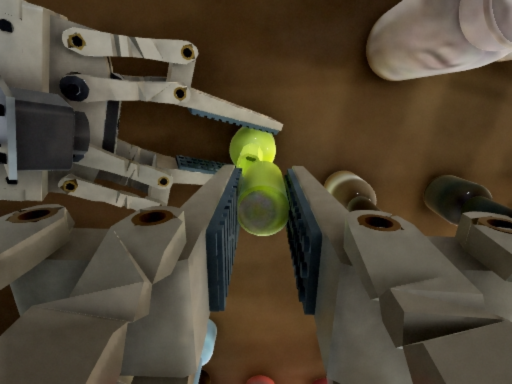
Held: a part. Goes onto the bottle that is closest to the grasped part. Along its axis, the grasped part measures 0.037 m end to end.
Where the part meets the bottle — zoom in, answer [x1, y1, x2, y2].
[220, 130, 320, 230]
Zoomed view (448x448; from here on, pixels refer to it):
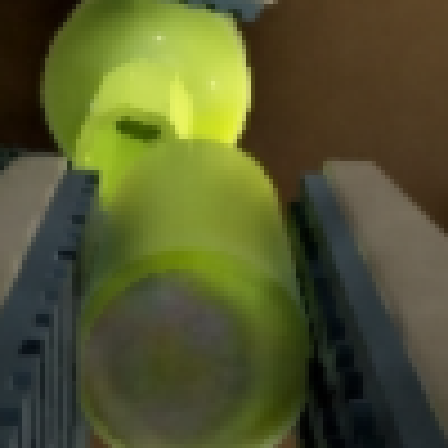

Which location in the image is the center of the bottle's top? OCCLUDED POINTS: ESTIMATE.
[130, 162]

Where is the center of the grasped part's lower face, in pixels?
[194, 218]

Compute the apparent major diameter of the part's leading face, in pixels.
169 px

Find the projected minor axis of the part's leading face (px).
161 px

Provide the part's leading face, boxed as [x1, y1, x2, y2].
[111, 135, 279, 296]

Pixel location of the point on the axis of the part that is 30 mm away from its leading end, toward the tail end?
[192, 334]

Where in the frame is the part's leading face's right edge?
[279, 219]

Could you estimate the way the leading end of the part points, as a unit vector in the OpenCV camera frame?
[0.03, -0.34, 0.94]

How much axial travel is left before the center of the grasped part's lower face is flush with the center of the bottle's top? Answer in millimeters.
Can't tell exactly from nearly end-on: probably 6 to 20 mm. A look from the side would help.

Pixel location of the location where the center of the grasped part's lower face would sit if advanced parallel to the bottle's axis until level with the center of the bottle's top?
[194, 186]

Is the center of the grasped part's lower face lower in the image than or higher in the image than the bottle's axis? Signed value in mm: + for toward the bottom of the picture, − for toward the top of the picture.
2.6
